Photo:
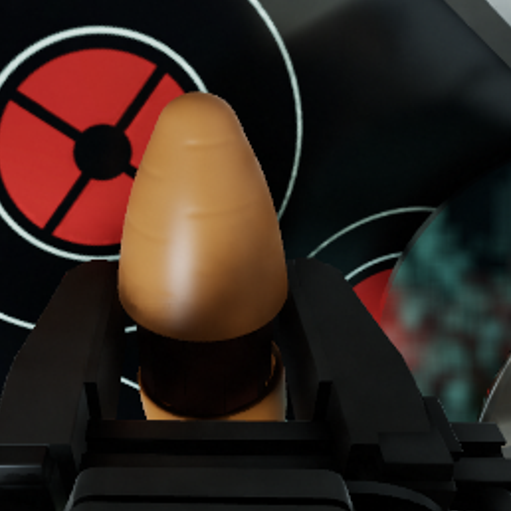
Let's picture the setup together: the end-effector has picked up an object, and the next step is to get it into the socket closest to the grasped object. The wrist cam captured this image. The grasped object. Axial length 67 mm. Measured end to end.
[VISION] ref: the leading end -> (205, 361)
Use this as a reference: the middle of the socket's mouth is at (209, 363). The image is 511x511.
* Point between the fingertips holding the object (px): (202, 293)
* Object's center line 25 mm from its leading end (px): (202, 274)
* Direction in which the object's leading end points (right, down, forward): [0.05, 0.93, 0.38]
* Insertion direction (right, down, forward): [0.17, 0.94, 0.30]
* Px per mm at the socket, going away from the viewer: 2.6
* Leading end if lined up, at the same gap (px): (206, 347)
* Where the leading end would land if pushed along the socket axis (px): (208, 377)
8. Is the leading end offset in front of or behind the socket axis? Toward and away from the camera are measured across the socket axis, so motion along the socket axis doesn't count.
In front
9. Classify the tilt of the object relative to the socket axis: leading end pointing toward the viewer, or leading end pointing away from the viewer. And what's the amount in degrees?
4.5° away
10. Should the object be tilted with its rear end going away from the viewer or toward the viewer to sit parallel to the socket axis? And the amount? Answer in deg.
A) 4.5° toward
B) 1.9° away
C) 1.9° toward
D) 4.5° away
D
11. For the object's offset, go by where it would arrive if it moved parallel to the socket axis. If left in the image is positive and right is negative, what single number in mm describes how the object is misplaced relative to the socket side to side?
+0.9 mm
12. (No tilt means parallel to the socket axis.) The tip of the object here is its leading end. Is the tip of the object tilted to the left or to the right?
The tip is tilted to the left.
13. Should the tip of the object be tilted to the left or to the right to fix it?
The tip should be tilted to the right.
